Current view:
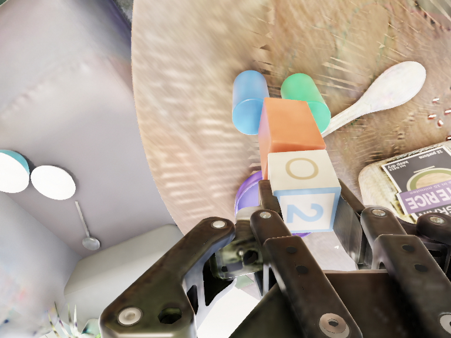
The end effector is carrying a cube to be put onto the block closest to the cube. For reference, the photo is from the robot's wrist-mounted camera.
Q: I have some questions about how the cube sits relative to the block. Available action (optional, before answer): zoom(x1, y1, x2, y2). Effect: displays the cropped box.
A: zoom(240, 110, 370, 240)
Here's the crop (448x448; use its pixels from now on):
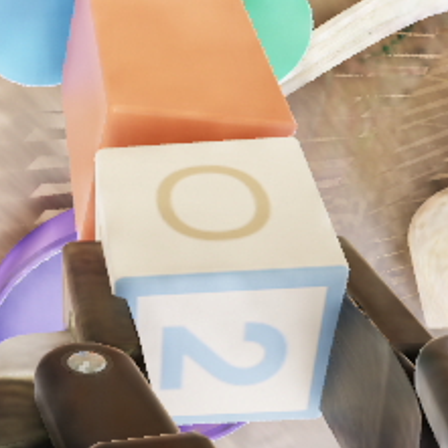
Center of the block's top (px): (183, 193)
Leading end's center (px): (190, 216)
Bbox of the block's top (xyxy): [77, 105, 301, 273]
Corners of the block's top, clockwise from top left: (108, 105), (301, 124), (251, 273), (77, 257)
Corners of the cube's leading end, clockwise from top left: (94, 145), (298, 132), (278, 280), (95, 290)
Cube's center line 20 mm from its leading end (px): (212, 302)
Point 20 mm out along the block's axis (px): (203, 272)
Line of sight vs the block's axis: 36.2°
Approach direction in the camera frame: [0.03, -0.58, 0.81]
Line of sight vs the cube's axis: 40.6°
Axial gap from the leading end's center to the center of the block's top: 2 mm
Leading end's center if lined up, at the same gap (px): (186, 202)
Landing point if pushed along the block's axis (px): (188, 207)
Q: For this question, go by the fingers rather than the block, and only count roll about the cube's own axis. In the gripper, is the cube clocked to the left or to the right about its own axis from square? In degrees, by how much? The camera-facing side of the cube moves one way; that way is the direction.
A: 2.8° left
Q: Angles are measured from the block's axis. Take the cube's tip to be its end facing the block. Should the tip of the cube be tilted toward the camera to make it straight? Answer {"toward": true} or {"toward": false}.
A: {"toward": false}
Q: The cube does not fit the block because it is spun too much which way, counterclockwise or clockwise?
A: counterclockwise
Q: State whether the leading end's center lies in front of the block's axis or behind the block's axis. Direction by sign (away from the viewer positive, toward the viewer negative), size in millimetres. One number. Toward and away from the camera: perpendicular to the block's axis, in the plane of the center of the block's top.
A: 3
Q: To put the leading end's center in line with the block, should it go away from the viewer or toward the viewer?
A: Toward
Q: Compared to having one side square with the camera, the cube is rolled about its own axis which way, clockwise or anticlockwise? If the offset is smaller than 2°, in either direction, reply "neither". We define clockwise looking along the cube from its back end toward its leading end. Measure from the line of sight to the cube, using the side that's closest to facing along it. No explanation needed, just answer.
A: Clockwise
